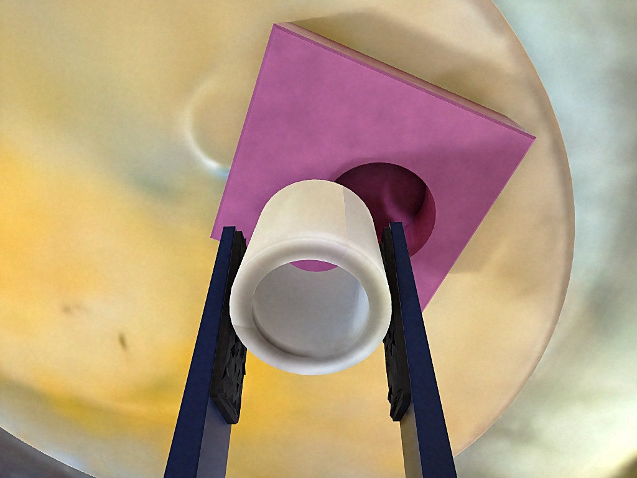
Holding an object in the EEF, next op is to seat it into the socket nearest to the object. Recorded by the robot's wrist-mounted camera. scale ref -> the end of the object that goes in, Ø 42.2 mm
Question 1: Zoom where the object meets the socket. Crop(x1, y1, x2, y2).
crop(150, 20, 530, 400)
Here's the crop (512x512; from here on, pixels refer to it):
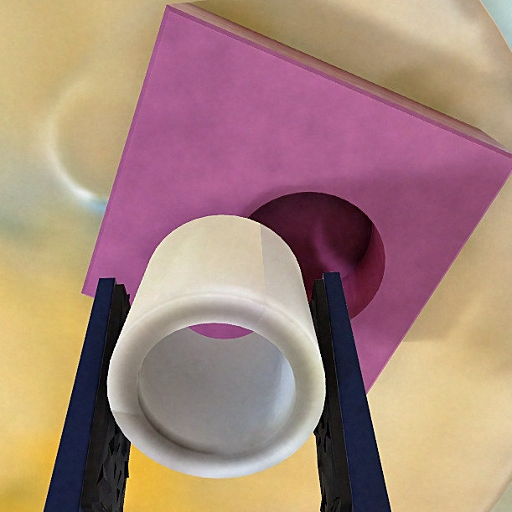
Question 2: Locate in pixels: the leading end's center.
[223, 289]
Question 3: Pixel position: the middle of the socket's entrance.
[306, 266]
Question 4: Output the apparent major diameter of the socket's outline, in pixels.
156
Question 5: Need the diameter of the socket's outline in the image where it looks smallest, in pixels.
139
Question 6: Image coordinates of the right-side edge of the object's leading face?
[302, 292]
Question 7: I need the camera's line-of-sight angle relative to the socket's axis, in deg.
25
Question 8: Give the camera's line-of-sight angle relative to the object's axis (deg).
25
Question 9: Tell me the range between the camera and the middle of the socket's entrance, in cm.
17.1 cm
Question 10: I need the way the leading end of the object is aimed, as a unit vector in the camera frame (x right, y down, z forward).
[0.02, -0.43, 0.90]
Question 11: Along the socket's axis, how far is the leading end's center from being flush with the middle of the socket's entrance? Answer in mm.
20.4 mm
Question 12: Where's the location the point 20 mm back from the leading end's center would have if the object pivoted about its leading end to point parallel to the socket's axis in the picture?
[215, 328]
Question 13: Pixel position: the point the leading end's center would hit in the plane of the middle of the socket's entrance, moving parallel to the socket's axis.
[230, 258]
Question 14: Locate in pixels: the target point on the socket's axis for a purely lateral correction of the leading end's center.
[308, 299]
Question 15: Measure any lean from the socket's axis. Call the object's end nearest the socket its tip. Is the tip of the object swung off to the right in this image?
No.
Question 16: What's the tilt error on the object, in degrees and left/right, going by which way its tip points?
4° left
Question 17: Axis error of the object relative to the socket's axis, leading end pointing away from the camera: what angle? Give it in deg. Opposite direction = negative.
3
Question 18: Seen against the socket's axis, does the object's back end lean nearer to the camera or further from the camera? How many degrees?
3° nearer
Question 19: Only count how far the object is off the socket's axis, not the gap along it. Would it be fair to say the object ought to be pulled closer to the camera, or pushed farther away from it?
pushed
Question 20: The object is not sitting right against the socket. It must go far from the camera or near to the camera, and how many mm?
Far from the camera, by 1.3 mm.
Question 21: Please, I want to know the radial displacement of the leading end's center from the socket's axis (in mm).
22.8
